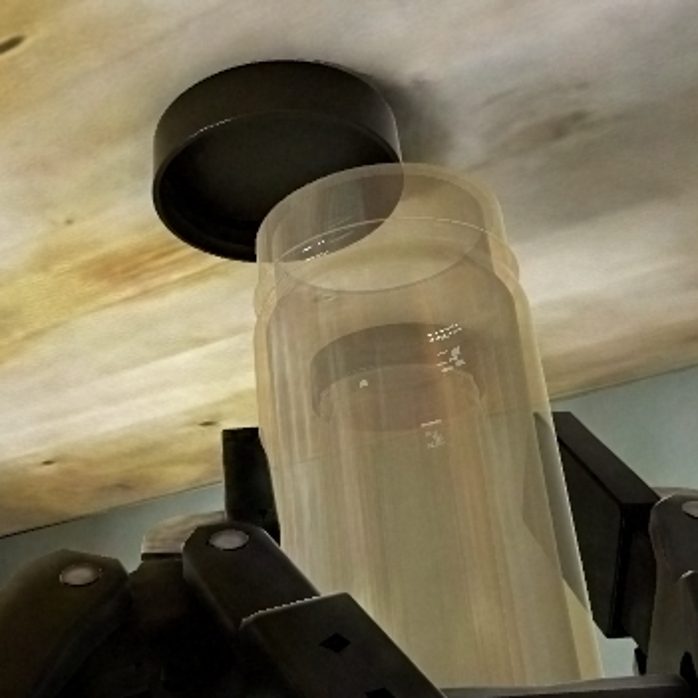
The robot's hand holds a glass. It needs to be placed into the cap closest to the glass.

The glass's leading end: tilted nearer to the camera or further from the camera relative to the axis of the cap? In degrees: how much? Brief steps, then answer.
Leading end at (377, 237)
50 mm back along its center line: (411, 499)
If it were straight, that would be at (408, 498)
The difference has a component of 1.4 px further from the camera
At about 1.89 px/mm, that's 1.4 / 1.89 = 0.7 mm
Its back end leans asin(0.7 / 50) = 1° that way, so its leading end points nearer to the camera
Answer: nearer, 1 degree

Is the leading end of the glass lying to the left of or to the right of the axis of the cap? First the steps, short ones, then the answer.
Leading end at (377, 237), cap at (277, 196)
Gap along the axis ≈ 15.3 mm
Pushed straight in, it lands at (369, 170)
Its miss has a component of 93.2 px to the right
Scale that way ≈ 5.19 px/mm
Offset = 93.2 / 5.19 = 18.0 mm
Answer: right

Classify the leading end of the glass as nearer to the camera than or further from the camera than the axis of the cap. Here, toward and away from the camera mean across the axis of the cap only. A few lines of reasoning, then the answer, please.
Leading end at (377, 237), cap at (277, 196)
Gap along the axis ≈ 15.3 mm
Pushed straight in, it lands at (369, 170)
Its miss has a component of 15.7 px nearer to the camera
Scale that way ≈ 3.13 px/mm
Offset = 15.7 / 3.13 = 5.0 mm
Answer: nearer
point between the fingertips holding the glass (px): (390, 466)
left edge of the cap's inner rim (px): (159, 209)
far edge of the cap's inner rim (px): (288, 260)
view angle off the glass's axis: 58 degrees
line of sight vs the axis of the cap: 54 degrees
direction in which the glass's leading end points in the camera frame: [-0.05, -0.91, 0.41]
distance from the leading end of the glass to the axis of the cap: 18.6 mm
